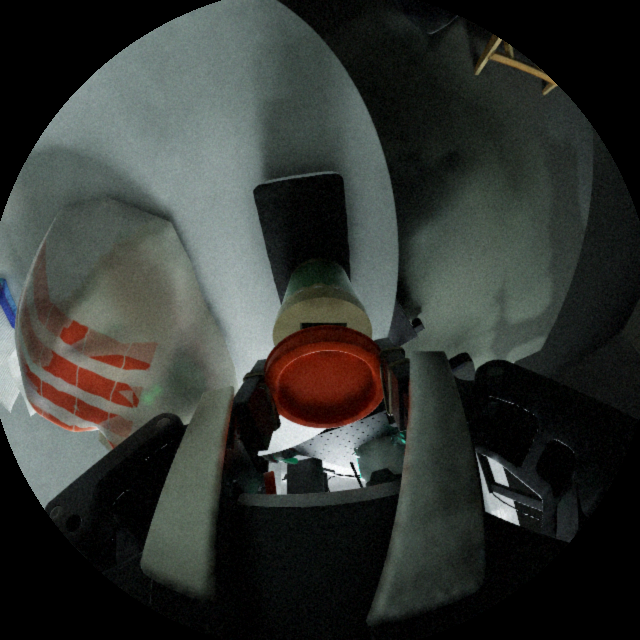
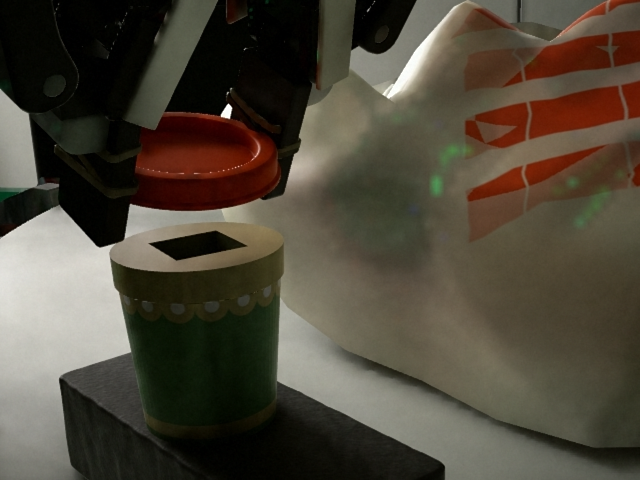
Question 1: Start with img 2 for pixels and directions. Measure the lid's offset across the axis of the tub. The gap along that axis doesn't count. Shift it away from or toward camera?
Toward
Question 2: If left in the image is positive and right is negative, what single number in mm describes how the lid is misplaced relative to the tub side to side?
+2 mm
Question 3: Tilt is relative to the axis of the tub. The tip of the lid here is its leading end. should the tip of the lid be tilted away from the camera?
no
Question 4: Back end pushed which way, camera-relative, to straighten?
Away from the camera.
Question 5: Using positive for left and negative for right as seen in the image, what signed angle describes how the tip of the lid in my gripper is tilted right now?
6°
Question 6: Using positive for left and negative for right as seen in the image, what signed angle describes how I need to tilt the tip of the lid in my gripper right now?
-6°
